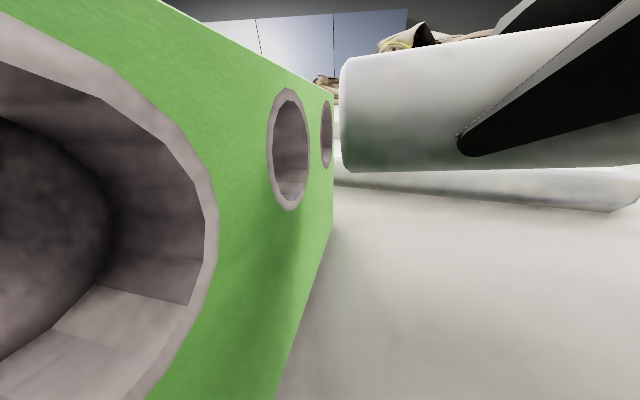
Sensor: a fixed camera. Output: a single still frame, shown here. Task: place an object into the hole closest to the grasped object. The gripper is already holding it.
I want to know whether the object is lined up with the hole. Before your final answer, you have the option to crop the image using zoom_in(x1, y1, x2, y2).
zoom_in(260, 0, 580, 320)
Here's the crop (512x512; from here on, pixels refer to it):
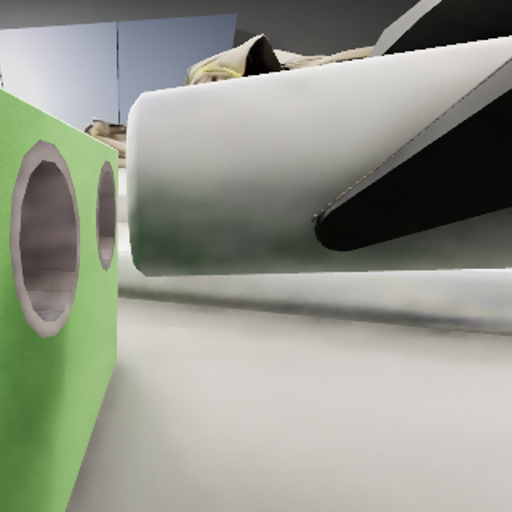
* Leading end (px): (134, 194)
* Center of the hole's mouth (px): (55, 246)
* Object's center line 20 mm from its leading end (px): (232, 186)
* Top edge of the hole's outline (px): (52, 160)
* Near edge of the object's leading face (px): (124, 186)
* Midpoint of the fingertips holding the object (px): (281, 202)
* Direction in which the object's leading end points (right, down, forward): [-0.97, -0.01, 0.22]
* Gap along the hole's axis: 18 mm
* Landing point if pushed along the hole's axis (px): (56, 196)

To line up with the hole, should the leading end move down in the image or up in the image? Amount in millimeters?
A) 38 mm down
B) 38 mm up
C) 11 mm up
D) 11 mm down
D

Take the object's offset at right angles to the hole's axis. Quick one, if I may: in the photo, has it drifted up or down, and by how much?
Up, 11 mm

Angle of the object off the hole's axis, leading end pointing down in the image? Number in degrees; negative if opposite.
+4
